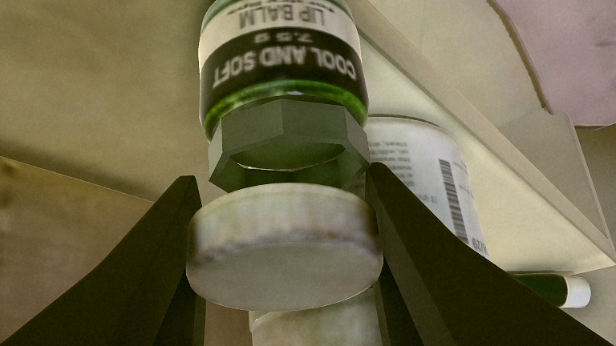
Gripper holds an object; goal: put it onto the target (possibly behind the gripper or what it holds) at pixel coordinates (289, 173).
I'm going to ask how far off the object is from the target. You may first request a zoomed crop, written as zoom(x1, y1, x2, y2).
zoom(90, 16, 420, 346)
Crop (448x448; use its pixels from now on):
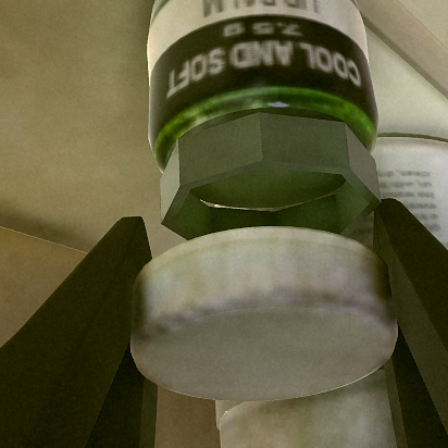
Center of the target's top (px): (270, 213)
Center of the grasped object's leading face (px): (262, 291)
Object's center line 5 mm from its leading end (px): (264, 327)
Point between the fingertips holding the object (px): (262, 242)
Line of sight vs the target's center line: 65°
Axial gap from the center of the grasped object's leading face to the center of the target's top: 8.1 mm
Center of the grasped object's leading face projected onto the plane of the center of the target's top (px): (257, 232)
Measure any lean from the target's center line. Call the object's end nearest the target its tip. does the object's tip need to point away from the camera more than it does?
no
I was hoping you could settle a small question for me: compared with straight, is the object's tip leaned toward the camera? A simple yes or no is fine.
No
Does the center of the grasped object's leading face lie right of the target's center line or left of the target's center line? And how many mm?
Left, 1.9 mm
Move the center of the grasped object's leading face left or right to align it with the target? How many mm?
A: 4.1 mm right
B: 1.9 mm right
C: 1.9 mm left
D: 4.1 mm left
B
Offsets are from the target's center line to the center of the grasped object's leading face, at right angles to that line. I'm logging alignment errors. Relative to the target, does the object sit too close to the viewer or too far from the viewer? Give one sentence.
It sits too far from the viewer.
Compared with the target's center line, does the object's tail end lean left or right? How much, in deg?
Left, 1°
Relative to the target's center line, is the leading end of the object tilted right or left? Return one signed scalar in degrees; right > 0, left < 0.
1
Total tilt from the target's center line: 7°
